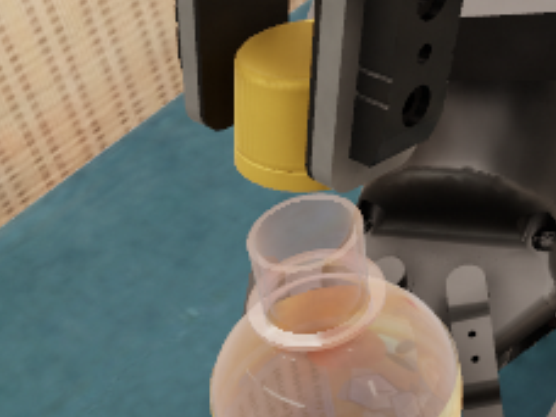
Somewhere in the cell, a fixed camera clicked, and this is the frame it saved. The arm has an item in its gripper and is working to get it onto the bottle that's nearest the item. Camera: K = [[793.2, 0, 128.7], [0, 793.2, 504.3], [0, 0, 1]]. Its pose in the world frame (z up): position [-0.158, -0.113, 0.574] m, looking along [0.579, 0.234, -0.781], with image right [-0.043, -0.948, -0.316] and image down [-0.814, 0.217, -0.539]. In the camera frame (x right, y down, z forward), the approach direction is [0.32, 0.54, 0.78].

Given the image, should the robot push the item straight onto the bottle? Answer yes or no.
No. Tilt the item's top 11.1° left and 6.2° toward the camera, pivoting on its leading end. Move the item 0.0039 m left and 0.0023 m toward the camera. Then slide it straight on.

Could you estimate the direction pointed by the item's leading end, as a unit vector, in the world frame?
[-0.09, 0.20, -0.98]

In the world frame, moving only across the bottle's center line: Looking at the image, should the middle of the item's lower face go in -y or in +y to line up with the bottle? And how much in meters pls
+y, 0.0040 m

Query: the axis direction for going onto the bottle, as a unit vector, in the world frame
[0.00, 0.00, -1.00]

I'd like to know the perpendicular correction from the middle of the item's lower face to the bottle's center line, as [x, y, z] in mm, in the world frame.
[-2.0, 4.0, 0.0]

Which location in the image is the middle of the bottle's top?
(303, 231)

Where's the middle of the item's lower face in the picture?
(309, 153)

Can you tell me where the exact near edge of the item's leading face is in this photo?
(318, 191)

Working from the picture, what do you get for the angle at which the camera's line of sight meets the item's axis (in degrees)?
63.5°

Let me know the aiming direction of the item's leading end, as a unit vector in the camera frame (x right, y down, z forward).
[0.12, 0.64, 0.76]

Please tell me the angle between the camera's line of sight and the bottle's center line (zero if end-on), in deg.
52.0°

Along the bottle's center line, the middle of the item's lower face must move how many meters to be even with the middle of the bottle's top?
0.0167 m

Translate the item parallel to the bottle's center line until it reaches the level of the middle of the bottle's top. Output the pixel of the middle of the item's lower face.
(320, 220)

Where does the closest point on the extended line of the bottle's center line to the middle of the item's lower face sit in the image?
(291, 165)
